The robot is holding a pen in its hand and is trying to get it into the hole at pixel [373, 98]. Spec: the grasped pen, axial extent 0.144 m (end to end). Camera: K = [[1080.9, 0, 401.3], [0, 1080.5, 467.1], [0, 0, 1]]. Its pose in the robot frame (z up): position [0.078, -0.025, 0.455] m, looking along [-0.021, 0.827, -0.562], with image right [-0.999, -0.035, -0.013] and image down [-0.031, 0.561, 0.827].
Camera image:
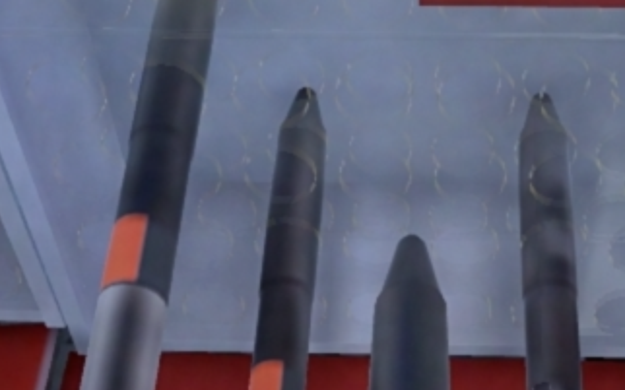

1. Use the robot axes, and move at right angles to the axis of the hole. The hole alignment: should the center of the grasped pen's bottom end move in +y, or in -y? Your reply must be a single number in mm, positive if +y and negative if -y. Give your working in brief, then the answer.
Move right ≈ -6.6 mm, along [-1.00, 0.00, 0.00]
Move away from the camera ≈ 3.2 mm, along [0.00, 1.00, 0.00]
y: -6.6 × 0.0 + 3.2 × 1.0 = 3.2 mm
Answer: 3.2
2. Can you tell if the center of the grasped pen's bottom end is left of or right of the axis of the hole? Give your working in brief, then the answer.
Leading end at [411, 240], hole at [373, 98]
Gap along the axis ≈ 36.6 mm
Pushed straight in, it lands at [413, 83]
Its miss has a component of 39.4 px right
Scale that way ≈ 6.0 px/mm
Offset = 39.4 / 6.0 = 6.6 mm
Answer: Right
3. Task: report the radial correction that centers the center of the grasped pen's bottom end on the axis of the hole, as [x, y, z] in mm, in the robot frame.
[6.6, 3.2, 0.0]
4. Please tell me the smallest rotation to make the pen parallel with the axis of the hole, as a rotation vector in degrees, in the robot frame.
[0, 0, 0]
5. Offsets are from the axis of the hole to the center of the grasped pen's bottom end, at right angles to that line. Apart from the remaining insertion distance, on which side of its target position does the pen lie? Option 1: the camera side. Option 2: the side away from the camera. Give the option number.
1
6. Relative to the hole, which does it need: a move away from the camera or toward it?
away
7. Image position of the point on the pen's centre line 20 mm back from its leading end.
[410, 344]
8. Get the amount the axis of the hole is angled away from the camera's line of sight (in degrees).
37°
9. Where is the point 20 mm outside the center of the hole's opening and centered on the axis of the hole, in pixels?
[370, 178]
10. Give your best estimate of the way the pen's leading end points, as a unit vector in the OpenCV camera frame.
[0.02, -0.83, 0.56]
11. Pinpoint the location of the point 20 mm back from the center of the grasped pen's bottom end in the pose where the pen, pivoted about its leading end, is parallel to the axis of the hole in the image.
[410, 344]
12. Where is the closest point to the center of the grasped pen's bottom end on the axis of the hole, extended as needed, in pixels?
[366, 254]
